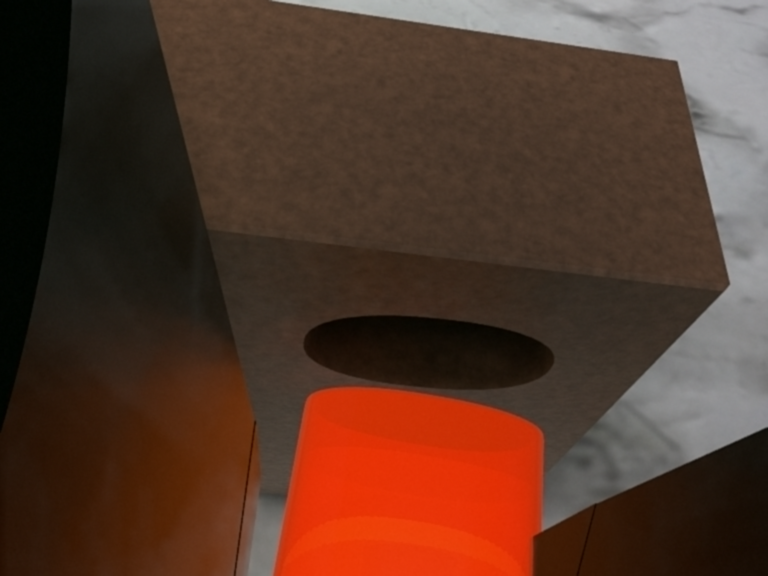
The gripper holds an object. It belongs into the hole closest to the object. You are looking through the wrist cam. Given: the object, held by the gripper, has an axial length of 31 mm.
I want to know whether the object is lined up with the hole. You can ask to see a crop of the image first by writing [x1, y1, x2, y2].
[160, 126, 610, 576]
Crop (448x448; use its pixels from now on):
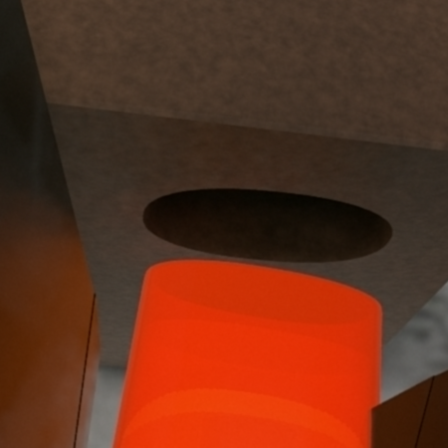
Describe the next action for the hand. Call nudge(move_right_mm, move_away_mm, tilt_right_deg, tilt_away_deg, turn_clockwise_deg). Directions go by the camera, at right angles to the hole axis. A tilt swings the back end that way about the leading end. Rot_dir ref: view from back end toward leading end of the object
nudge(0.4, -3.0, 5, 0, 0)
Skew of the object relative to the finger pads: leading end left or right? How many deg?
0 deg
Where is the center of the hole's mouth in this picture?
(267, 228)
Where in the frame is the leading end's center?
(262, 294)
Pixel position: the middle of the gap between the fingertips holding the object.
(256, 381)
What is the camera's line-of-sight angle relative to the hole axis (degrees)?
62
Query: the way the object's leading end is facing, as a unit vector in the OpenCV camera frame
[0.13, -0.84, 0.53]
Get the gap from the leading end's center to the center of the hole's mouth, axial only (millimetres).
6.5
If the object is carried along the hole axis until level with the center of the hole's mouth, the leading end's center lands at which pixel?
(263, 240)
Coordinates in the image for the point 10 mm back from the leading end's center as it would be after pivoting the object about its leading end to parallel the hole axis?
(261, 385)
